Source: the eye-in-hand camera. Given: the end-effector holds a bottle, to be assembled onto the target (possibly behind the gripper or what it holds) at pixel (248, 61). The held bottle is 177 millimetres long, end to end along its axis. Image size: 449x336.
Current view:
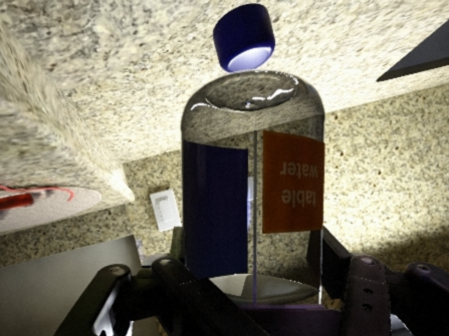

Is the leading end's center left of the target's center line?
yes
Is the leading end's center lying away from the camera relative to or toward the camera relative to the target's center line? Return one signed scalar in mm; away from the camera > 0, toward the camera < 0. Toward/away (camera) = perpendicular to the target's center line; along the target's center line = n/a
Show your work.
Leading end at x=250, y=92, target at x=248, y=61
Gap along the axis ≈ 22.2 mm
Pushed straight on, it lands at x=239, y=48
Its miss has a component of 15.7 px toward the camera
Scale that way ≈ 1.0 px/mm
Offset = 15.7 / 1.0 = 15.7 mm
Final answer: -15.7
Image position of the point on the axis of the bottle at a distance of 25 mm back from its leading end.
x=250, y=144
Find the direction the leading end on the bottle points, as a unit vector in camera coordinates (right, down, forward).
[-0.01, -1.00, -0.10]
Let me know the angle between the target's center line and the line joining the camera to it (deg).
64
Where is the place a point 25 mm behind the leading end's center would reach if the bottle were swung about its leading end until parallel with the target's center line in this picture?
x=262, y=142
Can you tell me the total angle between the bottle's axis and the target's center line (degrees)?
14
